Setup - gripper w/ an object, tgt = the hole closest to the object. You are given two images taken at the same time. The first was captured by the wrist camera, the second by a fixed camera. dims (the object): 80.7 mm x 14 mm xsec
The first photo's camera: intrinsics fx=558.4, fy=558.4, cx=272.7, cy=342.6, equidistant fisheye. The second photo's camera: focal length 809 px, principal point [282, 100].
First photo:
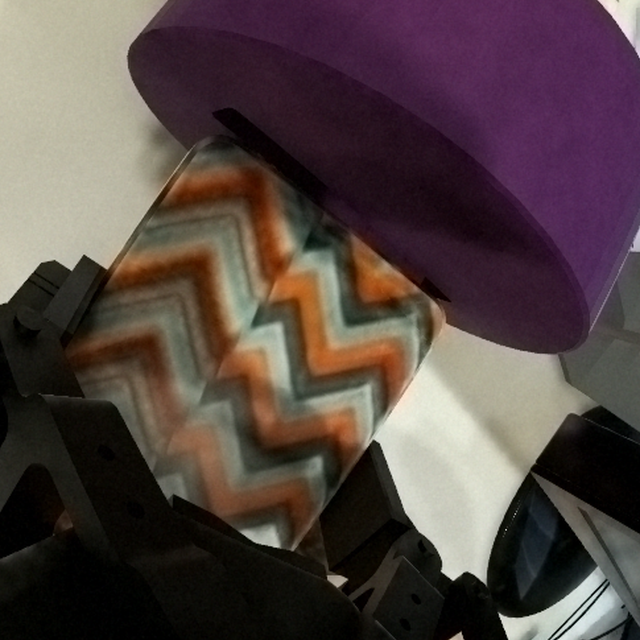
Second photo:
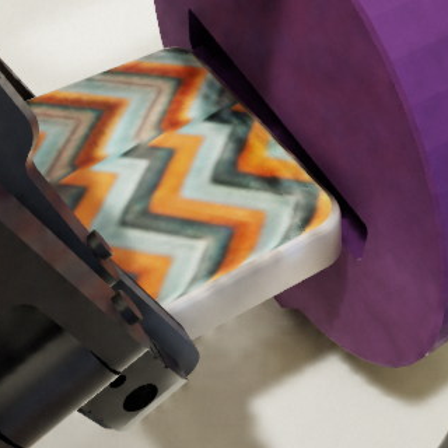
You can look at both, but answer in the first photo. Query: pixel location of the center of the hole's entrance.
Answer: [344, 214]

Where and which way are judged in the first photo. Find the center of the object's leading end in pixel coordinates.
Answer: [337, 223]

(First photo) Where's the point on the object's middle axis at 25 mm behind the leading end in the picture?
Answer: [282, 304]

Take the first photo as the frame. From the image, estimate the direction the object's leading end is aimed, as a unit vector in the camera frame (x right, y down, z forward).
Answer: [0.56, -0.83, 0.00]

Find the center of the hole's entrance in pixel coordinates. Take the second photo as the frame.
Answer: [266, 124]

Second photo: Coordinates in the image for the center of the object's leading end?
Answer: [259, 135]

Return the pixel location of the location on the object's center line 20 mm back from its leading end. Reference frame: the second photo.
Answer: [187, 167]

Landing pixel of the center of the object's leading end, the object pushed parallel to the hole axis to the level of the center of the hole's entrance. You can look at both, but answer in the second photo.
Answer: [268, 131]

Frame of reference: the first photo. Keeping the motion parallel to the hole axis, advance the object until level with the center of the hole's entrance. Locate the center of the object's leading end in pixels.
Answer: [342, 215]

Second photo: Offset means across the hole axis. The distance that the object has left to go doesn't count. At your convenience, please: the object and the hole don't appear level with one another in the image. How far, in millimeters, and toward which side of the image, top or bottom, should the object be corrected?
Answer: Toward the top, 1.6 mm

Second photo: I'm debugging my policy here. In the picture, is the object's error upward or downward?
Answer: Downward

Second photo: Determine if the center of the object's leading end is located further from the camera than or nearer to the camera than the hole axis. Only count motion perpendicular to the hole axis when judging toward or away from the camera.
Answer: Further

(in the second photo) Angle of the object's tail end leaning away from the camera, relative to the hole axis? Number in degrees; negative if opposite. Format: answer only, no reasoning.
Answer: 1

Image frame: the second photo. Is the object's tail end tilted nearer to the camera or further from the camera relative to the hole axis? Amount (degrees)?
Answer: 1° further

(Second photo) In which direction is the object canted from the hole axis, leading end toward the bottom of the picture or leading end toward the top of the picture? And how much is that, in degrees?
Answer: 0°

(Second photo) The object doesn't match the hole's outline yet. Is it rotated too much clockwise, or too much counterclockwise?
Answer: It's rotated too much counterclockwise.
